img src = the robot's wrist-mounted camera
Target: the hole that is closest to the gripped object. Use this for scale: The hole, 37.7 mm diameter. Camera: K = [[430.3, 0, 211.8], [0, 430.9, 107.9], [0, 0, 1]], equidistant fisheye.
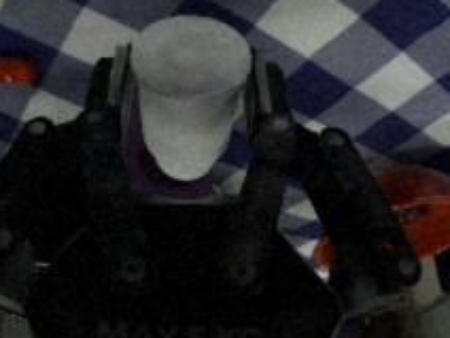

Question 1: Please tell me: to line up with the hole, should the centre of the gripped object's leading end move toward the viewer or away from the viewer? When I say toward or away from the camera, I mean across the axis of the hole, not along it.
Away

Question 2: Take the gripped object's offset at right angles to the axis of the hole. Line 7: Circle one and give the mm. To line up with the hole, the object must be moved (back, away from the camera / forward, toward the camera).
Back, away from the camera, 20.3 mm

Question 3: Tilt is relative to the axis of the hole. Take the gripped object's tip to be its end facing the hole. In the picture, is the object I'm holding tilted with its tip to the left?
No
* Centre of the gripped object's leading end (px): [185, 157]
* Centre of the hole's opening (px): [169, 159]
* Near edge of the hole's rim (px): [160, 185]
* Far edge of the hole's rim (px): [177, 135]
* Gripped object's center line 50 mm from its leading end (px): [189, 89]
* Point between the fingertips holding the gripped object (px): [190, 57]
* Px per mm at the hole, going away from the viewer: 1.4
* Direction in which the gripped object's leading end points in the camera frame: [-0.08, 0.65, 0.76]
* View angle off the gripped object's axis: 34°
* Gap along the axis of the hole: 36.5 mm
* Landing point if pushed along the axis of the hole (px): [172, 191]
